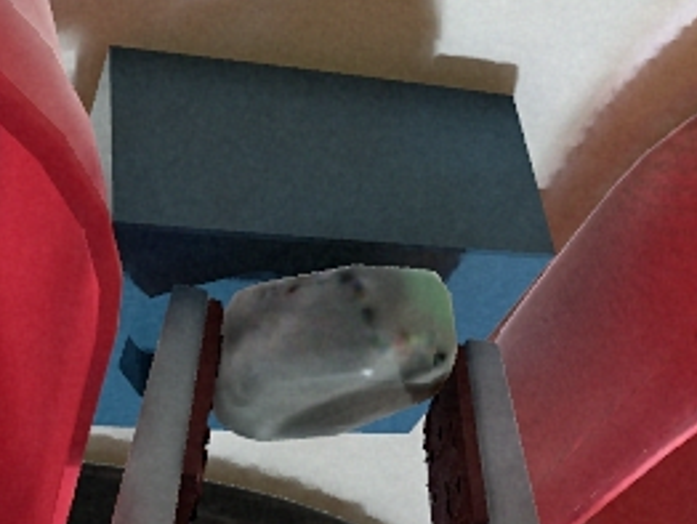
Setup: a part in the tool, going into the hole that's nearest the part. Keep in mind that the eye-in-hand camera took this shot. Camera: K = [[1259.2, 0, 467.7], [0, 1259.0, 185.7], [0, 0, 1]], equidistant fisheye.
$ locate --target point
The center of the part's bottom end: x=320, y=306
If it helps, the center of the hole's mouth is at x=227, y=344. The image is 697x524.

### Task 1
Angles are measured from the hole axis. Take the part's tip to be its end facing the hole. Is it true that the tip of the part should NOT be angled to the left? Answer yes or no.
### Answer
no
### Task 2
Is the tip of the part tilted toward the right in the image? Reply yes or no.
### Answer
yes
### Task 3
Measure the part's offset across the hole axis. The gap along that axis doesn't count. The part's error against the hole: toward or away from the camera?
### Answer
Toward
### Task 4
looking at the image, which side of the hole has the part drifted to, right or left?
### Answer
right
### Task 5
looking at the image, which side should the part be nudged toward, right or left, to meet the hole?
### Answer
left
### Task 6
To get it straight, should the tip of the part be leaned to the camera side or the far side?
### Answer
Lean it 12° to the far side.
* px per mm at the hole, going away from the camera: 2.9
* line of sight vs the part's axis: 72 degrees
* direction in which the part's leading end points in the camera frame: [-0.13, -0.91, 0.39]
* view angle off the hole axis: 61 degrees
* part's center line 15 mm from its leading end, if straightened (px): x=333, y=393
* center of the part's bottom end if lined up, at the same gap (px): x=230, y=376
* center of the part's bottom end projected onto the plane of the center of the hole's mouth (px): x=315, y=272
